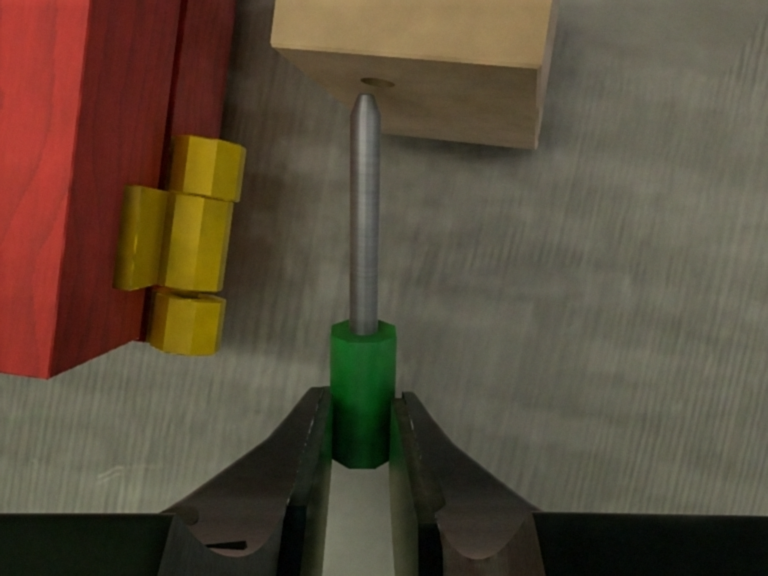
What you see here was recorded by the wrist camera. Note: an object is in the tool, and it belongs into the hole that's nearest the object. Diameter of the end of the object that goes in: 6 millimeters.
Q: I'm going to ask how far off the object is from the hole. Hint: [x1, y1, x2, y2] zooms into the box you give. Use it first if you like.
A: [290, 30, 500, 240]
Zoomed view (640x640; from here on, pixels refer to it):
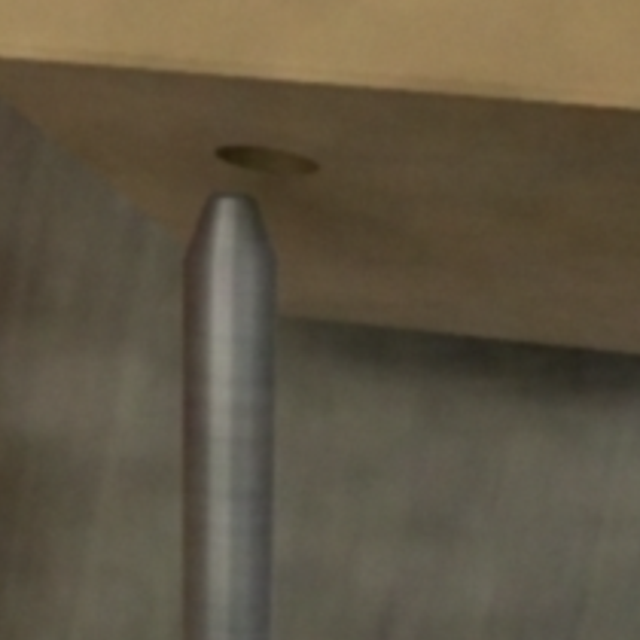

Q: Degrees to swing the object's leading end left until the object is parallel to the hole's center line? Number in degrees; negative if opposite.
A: -7

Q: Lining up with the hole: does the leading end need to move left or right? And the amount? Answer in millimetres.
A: 2 mm right

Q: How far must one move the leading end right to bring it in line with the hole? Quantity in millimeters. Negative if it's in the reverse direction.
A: +2

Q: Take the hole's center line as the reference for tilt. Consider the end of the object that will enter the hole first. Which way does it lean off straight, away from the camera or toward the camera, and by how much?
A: Toward the camera, 13°

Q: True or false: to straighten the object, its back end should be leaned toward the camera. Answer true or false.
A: true
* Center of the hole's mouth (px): (267, 160)
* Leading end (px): (231, 192)
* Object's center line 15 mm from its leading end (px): (228, 435)
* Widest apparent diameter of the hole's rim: 107 px
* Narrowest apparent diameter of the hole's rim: 24 px
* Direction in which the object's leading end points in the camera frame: [0.02, -0.95, -0.31]
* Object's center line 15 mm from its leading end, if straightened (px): (198, 434)
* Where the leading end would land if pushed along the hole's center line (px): (236, 153)
